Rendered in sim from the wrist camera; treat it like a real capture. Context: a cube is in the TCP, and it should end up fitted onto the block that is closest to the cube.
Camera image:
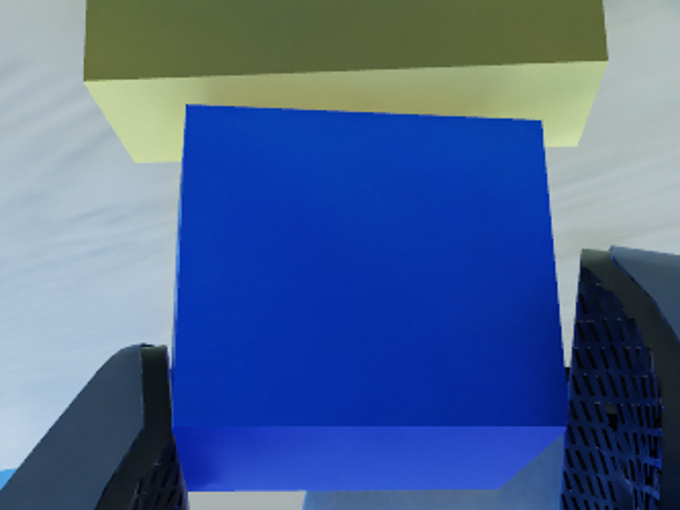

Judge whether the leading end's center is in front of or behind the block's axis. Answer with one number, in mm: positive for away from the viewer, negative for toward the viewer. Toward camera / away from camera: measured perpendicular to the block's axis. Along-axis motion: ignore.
2.6

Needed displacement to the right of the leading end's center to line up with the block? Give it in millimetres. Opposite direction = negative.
0.4

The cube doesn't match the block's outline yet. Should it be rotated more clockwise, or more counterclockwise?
It should be rotated more counterclockwise.

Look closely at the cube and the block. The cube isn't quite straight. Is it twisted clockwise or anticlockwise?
clockwise

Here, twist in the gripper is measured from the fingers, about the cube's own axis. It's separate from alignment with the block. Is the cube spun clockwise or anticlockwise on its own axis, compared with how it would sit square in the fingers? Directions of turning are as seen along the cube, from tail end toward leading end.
clockwise

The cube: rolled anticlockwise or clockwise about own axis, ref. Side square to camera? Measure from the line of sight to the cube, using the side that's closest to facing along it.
clockwise

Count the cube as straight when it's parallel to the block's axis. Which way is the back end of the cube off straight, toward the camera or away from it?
Toward the camera, by 7°.

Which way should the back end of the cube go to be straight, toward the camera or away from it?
Away from the camera, by 7°.
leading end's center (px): [348, 168]
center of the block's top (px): [350, 116]
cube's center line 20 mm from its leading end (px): [352, 343]
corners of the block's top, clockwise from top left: [80, 81], [610, 60], [578, 146], [134, 163]
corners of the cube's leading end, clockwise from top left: [176, 103], [542, 119], [487, 220], [177, 211]
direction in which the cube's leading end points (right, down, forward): [-0.03, -0.91, 0.42]
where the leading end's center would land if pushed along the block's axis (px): [347, 125]
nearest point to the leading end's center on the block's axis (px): [352, 160]
